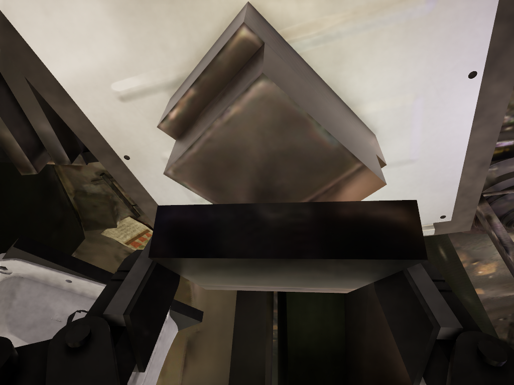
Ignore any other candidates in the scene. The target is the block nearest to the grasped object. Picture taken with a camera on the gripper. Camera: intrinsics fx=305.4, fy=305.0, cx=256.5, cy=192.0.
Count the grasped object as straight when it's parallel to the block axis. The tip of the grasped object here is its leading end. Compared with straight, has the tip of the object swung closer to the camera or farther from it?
closer

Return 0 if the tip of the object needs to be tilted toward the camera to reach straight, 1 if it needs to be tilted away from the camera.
1

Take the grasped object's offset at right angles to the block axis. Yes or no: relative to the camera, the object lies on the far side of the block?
No

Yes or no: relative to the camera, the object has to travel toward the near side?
No
